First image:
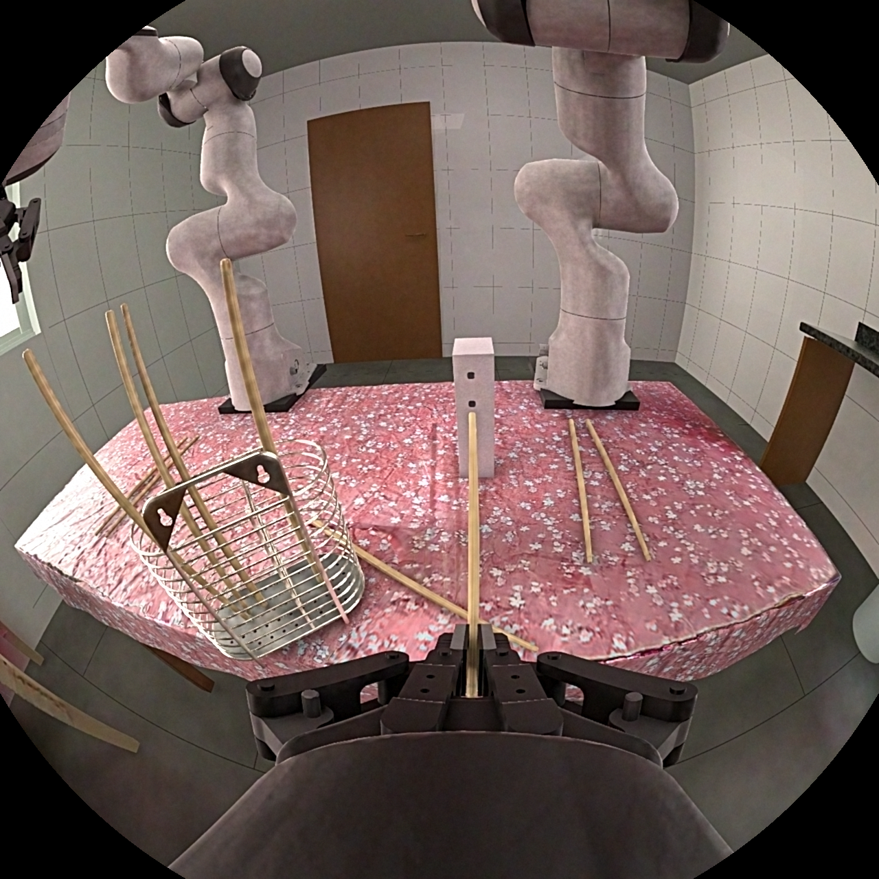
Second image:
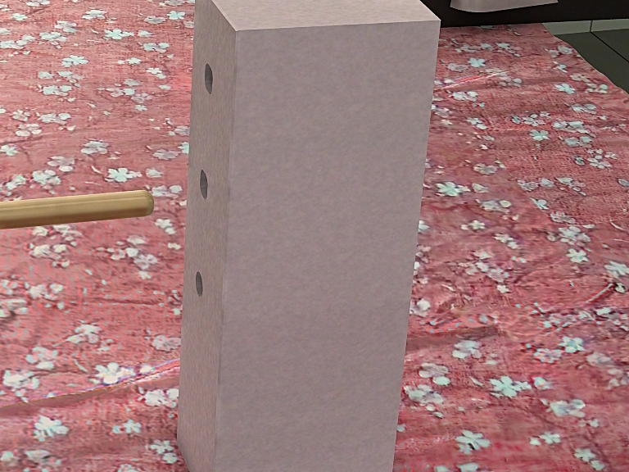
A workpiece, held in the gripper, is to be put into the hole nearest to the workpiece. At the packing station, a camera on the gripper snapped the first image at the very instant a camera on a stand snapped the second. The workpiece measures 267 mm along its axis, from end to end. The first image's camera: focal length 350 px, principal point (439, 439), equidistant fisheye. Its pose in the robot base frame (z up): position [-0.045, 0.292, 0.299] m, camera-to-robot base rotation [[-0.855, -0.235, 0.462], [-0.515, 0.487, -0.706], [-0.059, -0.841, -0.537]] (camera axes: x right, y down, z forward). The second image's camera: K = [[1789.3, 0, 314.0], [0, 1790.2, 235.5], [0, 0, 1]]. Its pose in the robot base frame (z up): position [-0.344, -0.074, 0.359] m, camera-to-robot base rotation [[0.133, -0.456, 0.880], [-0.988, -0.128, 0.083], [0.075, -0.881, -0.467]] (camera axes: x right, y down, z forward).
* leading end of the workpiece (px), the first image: (472, 414)
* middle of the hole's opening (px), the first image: (472, 403)
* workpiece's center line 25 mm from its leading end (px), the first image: (472, 426)
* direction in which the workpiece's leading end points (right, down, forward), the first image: [0.07, -0.54, 0.84]
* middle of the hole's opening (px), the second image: (203, 184)
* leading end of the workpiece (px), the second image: (153, 202)
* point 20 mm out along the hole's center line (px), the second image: (134, 190)
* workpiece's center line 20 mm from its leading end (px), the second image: (83, 208)
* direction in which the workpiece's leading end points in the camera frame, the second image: [0.94, -0.09, 0.33]
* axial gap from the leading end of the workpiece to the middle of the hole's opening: 14.5 mm
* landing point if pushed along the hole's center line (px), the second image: (203, 198)
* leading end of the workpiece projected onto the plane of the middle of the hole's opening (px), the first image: (472, 407)
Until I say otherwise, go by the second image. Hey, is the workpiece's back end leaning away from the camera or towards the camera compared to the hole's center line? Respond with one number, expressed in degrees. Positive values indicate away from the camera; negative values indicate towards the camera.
-1
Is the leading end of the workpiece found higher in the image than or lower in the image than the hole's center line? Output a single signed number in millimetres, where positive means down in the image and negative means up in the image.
3.9
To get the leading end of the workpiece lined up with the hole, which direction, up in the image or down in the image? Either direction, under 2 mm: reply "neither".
up
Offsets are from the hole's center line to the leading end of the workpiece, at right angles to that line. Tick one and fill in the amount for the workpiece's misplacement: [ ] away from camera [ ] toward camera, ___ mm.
Away from camera, 1.8 mm
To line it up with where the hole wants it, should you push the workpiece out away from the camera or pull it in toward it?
Pull in
